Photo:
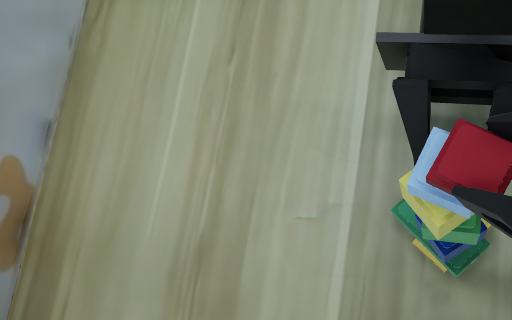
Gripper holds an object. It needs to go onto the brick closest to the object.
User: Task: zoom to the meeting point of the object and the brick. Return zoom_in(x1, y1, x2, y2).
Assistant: zoom_in(342, 100, 512, 270)
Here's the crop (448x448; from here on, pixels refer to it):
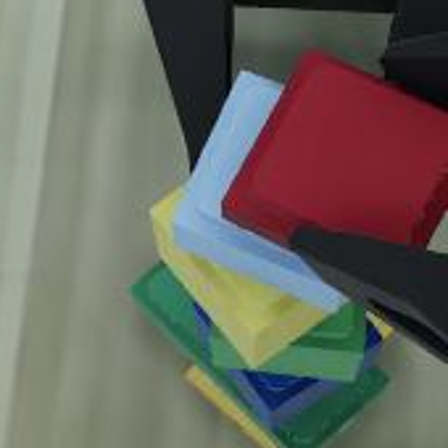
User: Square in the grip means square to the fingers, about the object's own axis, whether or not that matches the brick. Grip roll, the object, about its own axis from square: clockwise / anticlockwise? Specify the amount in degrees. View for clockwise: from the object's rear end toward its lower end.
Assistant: 1° anticlockwise
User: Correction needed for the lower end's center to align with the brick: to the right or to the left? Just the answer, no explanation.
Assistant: left
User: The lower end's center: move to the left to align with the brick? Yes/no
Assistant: yes
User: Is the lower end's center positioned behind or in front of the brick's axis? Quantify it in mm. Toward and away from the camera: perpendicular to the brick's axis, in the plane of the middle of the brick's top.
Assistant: 2.2 mm in front
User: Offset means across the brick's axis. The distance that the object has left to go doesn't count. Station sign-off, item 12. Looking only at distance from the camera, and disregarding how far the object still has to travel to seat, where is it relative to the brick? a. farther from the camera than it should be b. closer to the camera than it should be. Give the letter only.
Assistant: b
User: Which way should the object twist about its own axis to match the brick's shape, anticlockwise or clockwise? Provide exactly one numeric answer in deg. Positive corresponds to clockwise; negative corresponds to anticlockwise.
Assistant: -4
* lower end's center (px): x=349, y=181
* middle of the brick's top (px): x=290, y=169
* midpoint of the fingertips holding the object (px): x=349, y=160
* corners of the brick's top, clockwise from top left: x=248, y=76, x=396, y=130, x=334, y=267, x=187, y=208
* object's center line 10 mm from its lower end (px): x=353, y=164
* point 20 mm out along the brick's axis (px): x=292, y=135
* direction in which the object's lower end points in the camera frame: [0.27, 0.30, 0.92]
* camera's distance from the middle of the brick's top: 29.5 cm
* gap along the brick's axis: 4.2 mm
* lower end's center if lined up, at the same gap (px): x=290, y=163
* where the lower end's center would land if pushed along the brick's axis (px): x=348, y=187
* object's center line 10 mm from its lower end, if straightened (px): x=352, y=164
